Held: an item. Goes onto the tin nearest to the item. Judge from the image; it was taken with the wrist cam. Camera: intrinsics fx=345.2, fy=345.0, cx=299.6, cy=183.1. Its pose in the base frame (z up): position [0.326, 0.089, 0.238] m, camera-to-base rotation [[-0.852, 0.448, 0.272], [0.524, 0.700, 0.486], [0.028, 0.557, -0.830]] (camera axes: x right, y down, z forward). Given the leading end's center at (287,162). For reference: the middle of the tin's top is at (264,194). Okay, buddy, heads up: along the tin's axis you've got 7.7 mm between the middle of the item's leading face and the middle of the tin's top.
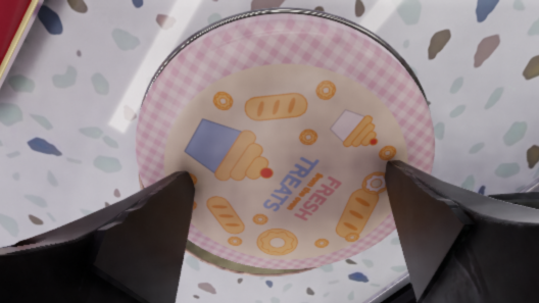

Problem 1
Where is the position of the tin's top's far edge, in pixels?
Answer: (261,277)

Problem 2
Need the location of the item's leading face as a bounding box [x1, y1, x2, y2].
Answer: [138, 6, 431, 255]

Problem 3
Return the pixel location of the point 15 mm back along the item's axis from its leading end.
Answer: (287,181)

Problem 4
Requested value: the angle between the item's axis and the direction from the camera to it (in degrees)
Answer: 34.8 deg

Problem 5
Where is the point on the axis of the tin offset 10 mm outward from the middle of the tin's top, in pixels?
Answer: (263,205)

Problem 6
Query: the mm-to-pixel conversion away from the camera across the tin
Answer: 1.5

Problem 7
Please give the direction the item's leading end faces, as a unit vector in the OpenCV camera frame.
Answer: [-0.03, -0.62, 0.78]

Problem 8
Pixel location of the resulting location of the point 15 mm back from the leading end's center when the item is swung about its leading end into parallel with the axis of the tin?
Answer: (287,179)

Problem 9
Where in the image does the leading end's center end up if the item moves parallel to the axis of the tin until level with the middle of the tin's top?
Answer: (287,154)

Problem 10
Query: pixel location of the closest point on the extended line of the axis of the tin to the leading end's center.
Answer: (263,203)

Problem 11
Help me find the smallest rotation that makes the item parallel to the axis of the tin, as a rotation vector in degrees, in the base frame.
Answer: [4, -2, 0]

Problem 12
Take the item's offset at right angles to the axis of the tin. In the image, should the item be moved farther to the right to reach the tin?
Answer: No

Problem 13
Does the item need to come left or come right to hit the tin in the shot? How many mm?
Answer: Left, 10.8 mm

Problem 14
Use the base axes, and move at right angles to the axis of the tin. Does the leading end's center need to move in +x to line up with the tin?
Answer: yes

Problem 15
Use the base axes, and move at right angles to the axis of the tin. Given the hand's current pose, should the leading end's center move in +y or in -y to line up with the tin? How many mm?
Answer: +y, 14.2 mm

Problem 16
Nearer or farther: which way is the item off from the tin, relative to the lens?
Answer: Nearer

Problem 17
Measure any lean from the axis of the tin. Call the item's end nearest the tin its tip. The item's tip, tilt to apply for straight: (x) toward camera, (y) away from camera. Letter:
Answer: y
